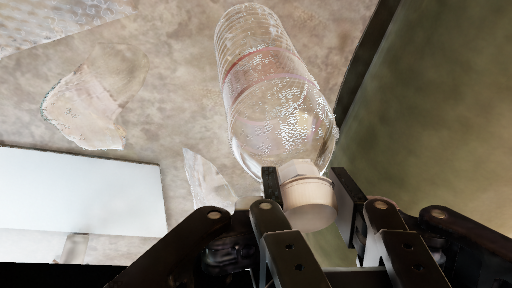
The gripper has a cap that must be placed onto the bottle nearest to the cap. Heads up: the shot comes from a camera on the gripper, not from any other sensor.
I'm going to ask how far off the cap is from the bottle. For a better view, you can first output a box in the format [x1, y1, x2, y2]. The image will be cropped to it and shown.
[230, 110, 360, 240]
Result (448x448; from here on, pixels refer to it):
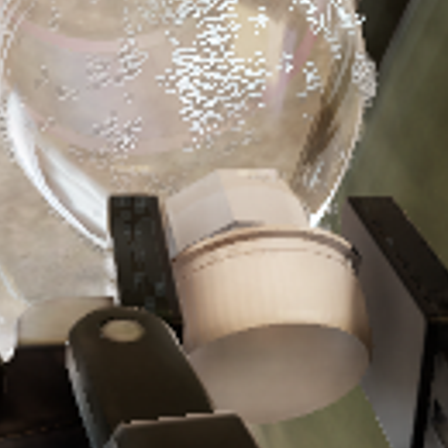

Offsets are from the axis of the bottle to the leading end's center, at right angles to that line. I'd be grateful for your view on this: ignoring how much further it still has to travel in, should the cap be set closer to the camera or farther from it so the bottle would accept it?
farther

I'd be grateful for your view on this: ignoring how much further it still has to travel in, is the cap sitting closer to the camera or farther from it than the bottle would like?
closer

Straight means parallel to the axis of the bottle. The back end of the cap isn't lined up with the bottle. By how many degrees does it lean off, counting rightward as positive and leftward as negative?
-5°

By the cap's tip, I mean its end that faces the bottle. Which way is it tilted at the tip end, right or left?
right

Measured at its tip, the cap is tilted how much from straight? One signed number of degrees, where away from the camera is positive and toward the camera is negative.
-6°

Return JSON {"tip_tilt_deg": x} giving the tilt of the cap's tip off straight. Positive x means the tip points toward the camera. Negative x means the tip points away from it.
{"tip_tilt_deg": 6}
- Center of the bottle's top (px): [241, 276]
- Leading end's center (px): [253, 287]
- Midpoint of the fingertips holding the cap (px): [245, 260]
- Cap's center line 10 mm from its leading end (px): [267, 350]
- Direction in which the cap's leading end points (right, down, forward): [-0.09, -0.74, 0.66]
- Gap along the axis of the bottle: 11.2 mm
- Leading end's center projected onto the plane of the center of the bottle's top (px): [233, 229]
